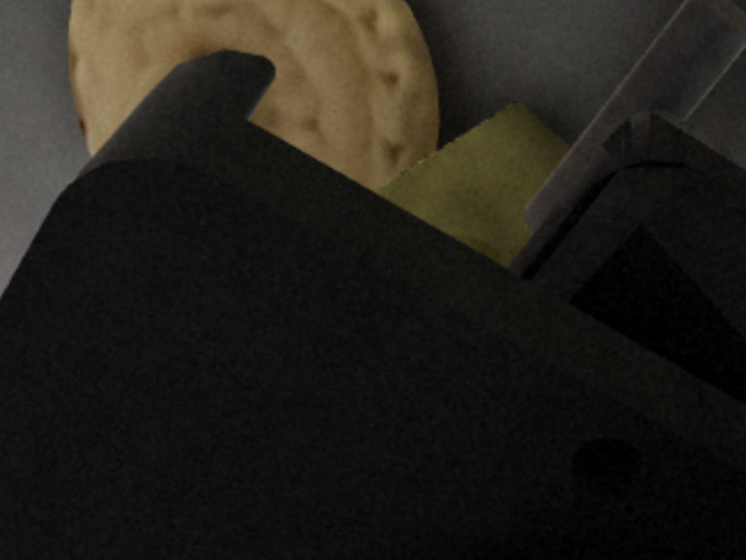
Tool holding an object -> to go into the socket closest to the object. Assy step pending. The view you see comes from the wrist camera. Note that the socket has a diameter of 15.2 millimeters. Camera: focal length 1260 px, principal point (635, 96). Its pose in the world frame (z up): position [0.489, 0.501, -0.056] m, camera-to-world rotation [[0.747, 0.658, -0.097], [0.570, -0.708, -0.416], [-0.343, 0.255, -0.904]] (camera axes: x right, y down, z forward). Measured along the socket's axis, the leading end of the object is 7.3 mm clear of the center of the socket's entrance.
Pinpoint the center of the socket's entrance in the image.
(480, 275)

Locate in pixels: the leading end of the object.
(547, 235)

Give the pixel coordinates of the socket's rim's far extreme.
(499, 252)

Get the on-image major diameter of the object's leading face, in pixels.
69

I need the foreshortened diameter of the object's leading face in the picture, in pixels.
35

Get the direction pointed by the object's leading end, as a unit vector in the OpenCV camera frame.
[-0.57, 0.72, 0.40]

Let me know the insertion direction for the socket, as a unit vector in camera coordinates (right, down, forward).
[-0.57, 0.71, 0.42]

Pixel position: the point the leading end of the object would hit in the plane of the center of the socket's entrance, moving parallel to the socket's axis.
(521, 267)

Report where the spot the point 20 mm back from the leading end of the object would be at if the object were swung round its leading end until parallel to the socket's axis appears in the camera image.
(624, 141)

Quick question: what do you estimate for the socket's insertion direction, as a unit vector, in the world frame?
[0.00, -1.00, 0.00]

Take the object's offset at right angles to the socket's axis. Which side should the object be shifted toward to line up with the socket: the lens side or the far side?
the lens side

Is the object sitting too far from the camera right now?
Yes

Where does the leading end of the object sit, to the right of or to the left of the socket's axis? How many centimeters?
0.40 cm right

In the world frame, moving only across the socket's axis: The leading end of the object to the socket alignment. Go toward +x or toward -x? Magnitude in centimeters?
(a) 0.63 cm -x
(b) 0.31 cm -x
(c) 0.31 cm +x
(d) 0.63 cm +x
b

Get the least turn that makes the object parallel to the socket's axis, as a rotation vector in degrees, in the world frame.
[1, 0, -1]

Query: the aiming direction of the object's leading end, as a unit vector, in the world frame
[0.02, -1.00, 0.02]

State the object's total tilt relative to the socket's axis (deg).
1
